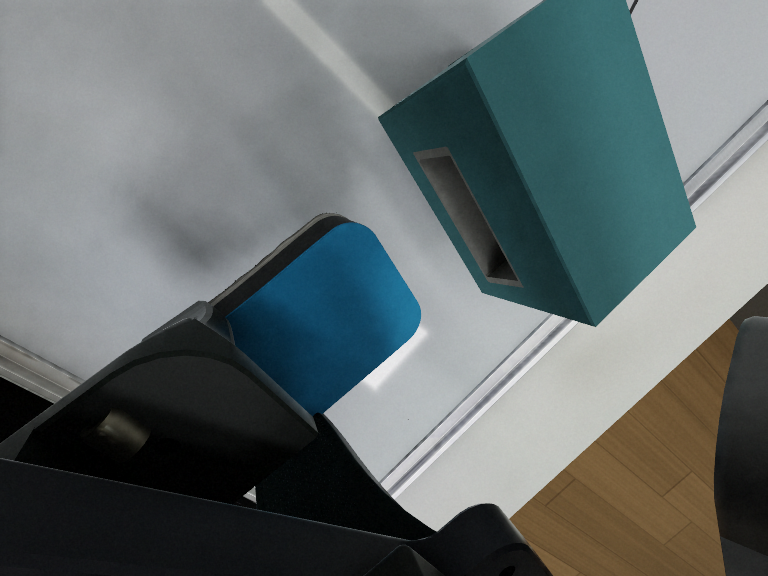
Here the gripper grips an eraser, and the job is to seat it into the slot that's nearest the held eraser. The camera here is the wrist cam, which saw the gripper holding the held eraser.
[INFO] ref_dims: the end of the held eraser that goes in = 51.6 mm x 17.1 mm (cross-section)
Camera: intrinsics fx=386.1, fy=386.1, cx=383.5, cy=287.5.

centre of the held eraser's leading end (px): (388, 262)
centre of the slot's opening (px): (469, 222)
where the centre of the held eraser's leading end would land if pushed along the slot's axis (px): (458, 205)
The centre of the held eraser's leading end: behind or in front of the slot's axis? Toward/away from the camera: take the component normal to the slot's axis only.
in front
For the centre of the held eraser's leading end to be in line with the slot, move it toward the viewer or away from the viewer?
away
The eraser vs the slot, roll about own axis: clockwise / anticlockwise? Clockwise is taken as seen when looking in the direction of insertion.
clockwise
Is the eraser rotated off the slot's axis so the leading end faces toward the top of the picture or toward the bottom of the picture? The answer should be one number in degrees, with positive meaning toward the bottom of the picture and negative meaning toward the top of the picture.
-0.2
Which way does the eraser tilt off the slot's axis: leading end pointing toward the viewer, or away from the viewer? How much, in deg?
toward, 1.2°
